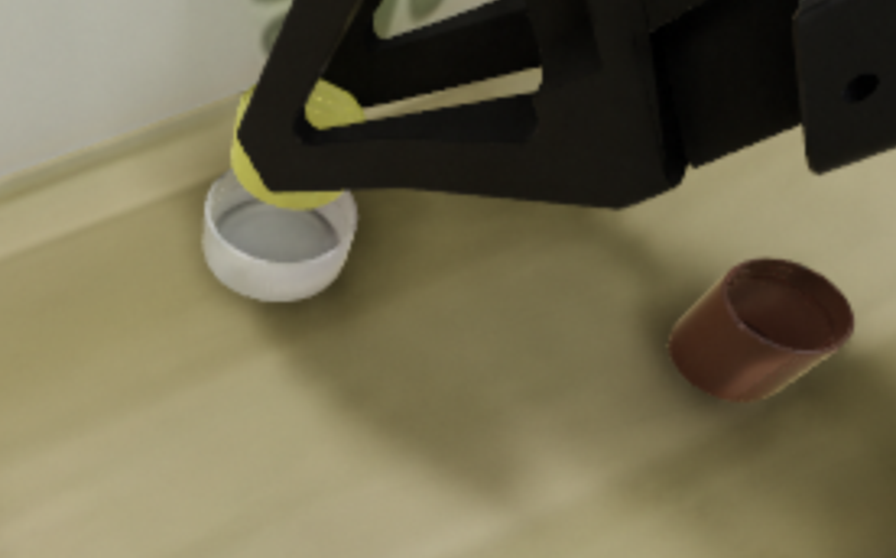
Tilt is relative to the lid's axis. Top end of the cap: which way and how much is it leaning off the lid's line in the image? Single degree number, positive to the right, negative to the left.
3.5°
